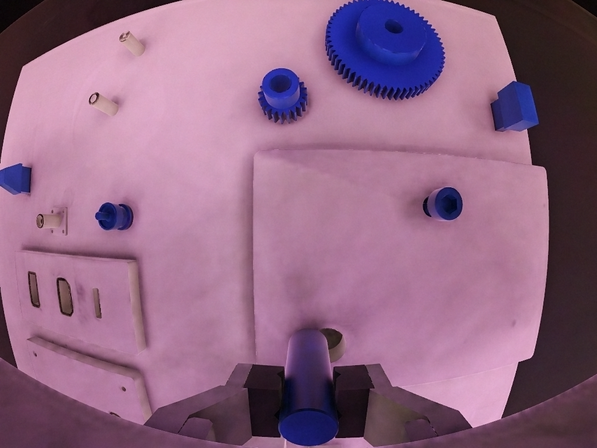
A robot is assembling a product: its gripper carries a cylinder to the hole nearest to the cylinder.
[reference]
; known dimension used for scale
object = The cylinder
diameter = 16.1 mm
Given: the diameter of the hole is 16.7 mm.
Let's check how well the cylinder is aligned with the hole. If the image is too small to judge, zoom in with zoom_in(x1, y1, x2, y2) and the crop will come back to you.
zoom_in(240, 278, 410, 448)
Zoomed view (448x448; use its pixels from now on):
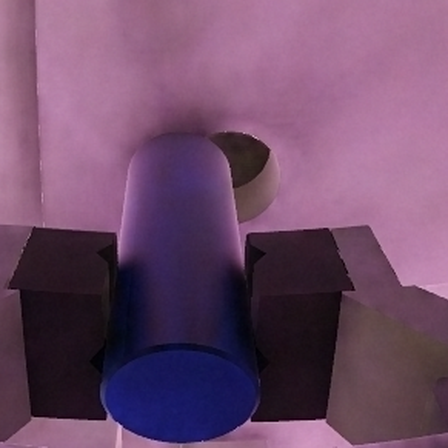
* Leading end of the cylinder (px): [179, 174]
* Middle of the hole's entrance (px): [227, 179]
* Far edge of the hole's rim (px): [230, 225]
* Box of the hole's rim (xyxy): [175, 132, 280, 224]
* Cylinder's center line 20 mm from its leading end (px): [179, 245]
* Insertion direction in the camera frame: [0.04, 0.00, 1.00]
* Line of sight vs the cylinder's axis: 29°
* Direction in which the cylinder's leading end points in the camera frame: [0.03, -0.08, 1.00]
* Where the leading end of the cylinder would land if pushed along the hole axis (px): [179, 171]
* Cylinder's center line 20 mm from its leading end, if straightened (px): [178, 235]
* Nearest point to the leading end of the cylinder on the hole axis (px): [228, 183]
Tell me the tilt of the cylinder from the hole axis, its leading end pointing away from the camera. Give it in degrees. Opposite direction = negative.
-5
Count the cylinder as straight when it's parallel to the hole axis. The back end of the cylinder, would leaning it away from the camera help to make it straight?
No
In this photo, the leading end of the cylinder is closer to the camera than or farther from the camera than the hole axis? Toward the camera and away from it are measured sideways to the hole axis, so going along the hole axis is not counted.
Closer
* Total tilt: 5°
